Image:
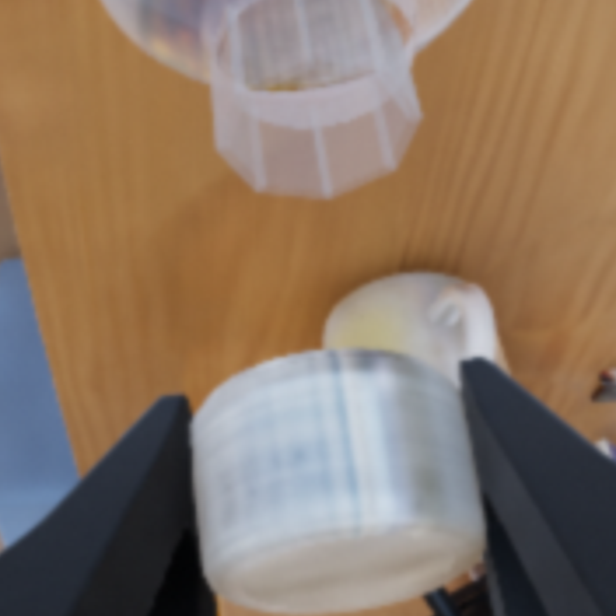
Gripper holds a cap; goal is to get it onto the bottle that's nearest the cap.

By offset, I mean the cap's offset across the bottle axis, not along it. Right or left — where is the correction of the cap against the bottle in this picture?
Right

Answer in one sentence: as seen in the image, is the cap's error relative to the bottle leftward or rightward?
Its error is leftward.

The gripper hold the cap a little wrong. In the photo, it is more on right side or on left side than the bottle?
Left side

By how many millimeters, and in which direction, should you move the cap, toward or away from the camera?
11.1 mm toward the camera
